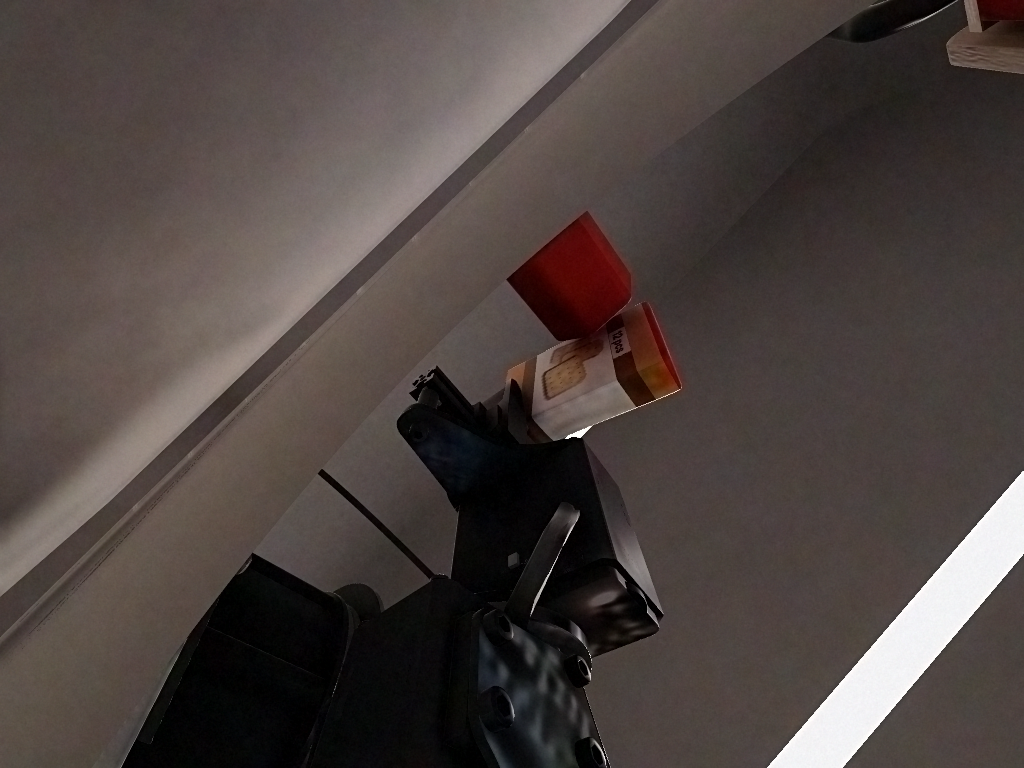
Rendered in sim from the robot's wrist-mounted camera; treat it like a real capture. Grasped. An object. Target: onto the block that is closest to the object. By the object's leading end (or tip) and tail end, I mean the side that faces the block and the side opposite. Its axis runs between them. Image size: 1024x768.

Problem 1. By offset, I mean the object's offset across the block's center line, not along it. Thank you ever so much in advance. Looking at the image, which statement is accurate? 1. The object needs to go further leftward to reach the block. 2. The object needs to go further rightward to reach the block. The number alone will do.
2
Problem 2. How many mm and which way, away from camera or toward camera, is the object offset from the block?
18.2 mm toward the camera.
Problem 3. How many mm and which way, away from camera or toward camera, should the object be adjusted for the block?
18.2 mm away from the camera.
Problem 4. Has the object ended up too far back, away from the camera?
No
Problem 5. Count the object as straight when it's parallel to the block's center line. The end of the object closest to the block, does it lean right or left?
It leans right.
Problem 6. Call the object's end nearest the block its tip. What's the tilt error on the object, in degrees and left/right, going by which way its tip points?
5° right
